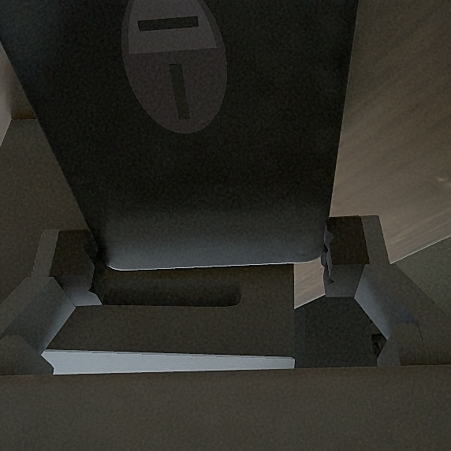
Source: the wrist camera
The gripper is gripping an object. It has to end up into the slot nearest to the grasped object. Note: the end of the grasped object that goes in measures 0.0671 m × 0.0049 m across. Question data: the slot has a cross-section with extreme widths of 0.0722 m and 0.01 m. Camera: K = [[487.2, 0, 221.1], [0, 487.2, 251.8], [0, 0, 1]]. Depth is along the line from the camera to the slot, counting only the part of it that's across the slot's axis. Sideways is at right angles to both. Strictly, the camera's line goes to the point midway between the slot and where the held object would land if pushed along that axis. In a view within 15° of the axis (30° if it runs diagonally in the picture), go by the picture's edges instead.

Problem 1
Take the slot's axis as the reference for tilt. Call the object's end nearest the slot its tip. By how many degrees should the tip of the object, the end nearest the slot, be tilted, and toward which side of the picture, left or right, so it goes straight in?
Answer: 3° to the right
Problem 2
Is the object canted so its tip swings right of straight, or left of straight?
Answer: Left
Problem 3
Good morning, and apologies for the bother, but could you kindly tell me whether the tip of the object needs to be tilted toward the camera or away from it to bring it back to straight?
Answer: Away
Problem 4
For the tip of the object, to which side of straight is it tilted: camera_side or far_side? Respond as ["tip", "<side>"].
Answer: ["tip", "camera_side"]
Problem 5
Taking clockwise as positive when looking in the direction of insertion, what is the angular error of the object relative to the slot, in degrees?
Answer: -4°
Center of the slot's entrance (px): (133, 291)
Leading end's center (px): (214, 263)
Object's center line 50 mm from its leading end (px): (192, 135)
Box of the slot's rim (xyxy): [30, 277, 241, 306]
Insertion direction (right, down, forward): [0.10, 0.52, 0.85]
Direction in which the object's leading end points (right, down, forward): [0.09, 0.60, 0.80]
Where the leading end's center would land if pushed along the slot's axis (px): (218, 281)
